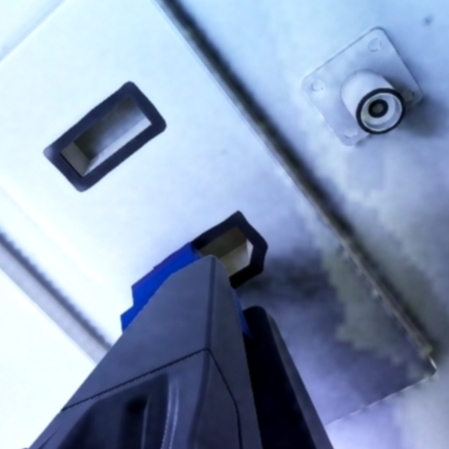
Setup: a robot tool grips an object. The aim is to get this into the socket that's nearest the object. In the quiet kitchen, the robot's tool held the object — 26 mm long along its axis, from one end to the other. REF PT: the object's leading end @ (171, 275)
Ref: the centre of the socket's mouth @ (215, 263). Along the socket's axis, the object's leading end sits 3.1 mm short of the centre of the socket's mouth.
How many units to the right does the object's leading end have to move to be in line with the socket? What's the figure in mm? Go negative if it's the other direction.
9.6
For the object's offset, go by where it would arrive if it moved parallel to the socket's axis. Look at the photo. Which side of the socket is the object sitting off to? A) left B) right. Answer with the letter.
A
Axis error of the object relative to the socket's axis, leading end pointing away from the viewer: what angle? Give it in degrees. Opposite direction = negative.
-4
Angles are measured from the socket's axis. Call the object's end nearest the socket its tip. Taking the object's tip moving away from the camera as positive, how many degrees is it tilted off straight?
-4°
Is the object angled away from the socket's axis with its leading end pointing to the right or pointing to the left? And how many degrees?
10° left
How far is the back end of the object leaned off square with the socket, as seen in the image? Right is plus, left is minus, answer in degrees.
10°
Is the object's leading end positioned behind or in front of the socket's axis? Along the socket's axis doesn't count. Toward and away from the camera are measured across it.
behind
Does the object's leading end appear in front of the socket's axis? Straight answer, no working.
no
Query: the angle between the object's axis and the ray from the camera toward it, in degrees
36
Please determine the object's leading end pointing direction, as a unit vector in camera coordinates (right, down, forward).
[-0.06, -0.54, 0.84]
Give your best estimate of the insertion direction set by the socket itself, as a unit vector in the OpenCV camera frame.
[0.12, -0.48, 0.87]
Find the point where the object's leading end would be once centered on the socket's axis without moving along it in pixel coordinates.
(215, 271)
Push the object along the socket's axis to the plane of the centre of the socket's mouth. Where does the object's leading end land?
(171, 267)
